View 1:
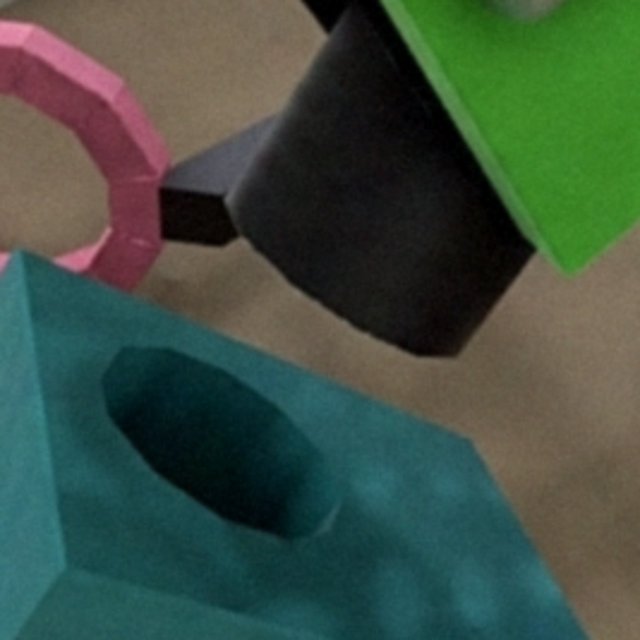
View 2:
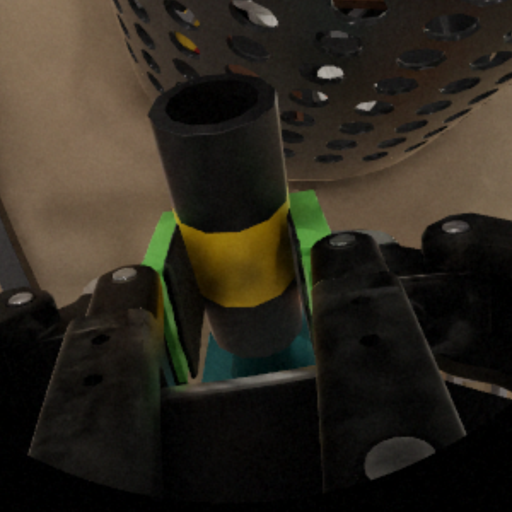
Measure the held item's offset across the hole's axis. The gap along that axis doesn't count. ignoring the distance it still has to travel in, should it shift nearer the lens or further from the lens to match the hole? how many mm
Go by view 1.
nearer the lens, 4.3 mm
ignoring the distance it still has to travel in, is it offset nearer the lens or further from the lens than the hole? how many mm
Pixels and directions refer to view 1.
further from the lens, 4.3 mm
